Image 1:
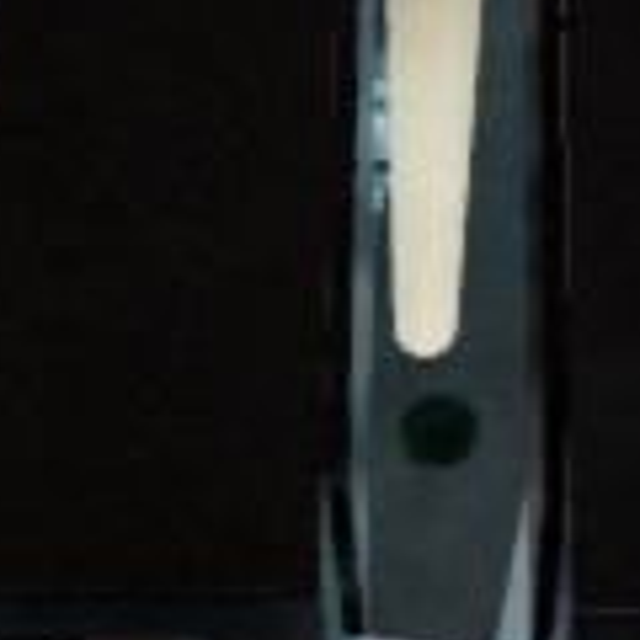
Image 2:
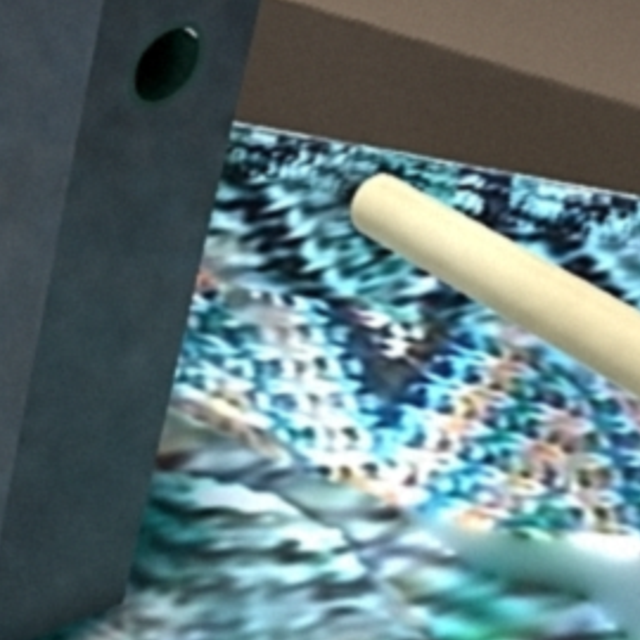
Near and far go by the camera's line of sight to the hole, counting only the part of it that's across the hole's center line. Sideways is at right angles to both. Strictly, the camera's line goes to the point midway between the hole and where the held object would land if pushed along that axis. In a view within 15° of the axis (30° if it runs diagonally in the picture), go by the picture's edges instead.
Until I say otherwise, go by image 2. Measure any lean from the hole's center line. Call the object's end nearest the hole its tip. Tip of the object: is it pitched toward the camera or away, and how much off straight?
Away, 10.5°

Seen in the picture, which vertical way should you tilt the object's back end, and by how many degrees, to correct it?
Down, 5.3°

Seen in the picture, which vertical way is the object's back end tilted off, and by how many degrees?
Up, 5.3°

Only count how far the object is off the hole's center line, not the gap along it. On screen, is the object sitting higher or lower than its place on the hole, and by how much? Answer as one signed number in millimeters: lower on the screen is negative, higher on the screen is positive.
+1.5 mm

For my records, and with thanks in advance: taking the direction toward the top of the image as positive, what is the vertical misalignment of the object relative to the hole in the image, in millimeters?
+1.5 mm

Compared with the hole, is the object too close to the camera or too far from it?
Too close

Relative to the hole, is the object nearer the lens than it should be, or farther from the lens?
Nearer

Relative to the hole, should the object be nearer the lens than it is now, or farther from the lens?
Farther
